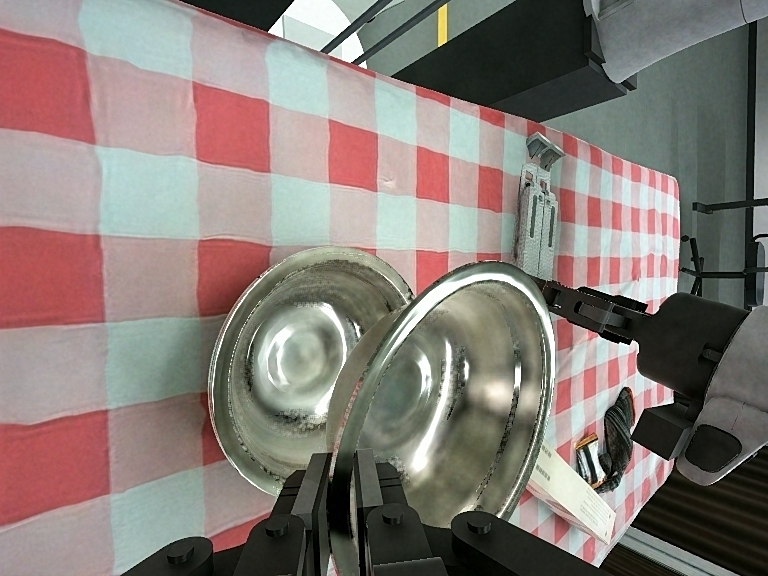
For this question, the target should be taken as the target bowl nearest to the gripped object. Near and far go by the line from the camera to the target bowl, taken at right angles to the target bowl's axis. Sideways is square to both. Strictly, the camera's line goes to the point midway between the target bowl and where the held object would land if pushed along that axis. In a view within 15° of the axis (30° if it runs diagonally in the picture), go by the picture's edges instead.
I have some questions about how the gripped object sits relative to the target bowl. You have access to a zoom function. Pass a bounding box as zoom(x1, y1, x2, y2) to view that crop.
zoom(160, 150, 570, 560)
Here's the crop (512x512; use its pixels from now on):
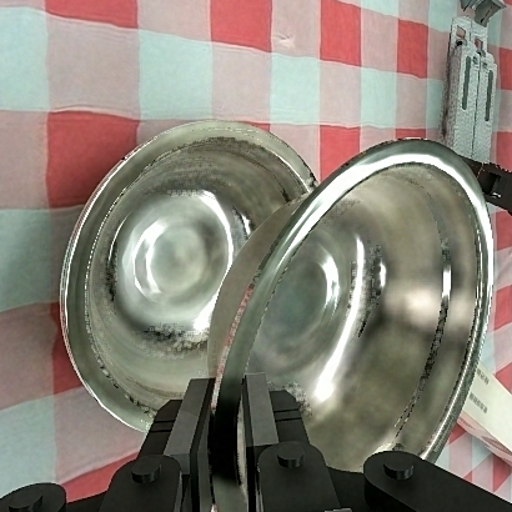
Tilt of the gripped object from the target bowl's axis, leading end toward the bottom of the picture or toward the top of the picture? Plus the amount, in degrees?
up, 6°
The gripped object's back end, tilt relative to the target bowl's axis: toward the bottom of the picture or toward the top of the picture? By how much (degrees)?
down, 6°
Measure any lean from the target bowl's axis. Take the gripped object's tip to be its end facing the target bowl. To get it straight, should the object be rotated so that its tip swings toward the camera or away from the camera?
Away from the camera
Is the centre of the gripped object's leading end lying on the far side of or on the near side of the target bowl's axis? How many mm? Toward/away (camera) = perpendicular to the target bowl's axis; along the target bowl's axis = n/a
far side, 6.5 mm
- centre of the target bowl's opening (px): [225, 277]
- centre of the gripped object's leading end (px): [295, 304]
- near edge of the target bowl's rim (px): [96, 233]
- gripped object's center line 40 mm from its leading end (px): [382, 348]
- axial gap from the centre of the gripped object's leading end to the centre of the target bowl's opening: 39.0 mm
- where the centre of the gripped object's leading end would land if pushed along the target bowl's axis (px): [235, 283]
